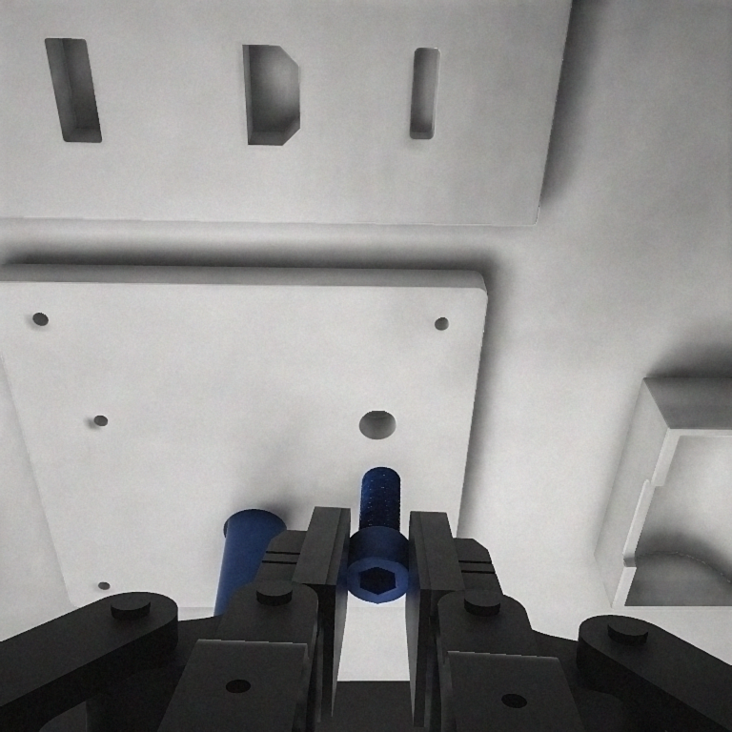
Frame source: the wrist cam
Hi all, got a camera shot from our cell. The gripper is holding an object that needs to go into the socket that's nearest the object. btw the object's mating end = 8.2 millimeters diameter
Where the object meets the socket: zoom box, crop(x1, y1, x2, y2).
crop(220, 330, 530, 640)
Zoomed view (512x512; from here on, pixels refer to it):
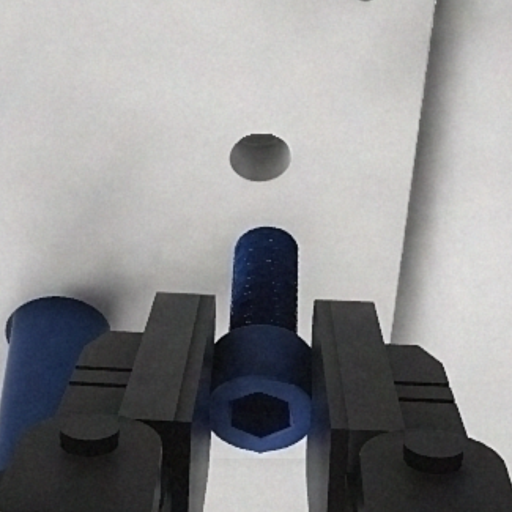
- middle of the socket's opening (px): (260, 158)
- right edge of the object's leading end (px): (298, 247)
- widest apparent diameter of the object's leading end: 63 px
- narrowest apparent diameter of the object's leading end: 48 px
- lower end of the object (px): (266, 247)
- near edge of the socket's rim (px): (259, 134)
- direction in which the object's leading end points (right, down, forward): [0.04, -0.55, 0.83]

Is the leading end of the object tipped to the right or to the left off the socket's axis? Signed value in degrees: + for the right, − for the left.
4

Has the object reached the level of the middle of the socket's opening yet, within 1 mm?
no

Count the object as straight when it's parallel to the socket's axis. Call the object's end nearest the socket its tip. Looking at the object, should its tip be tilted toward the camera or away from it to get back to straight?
toward

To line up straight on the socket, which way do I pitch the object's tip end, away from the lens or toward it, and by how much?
Toward the lens, 2°
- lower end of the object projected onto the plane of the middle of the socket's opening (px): (259, 122)
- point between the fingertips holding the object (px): (260, 402)
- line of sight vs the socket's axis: 39°

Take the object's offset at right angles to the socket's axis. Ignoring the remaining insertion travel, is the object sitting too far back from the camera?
No.

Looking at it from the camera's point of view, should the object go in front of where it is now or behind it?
behind
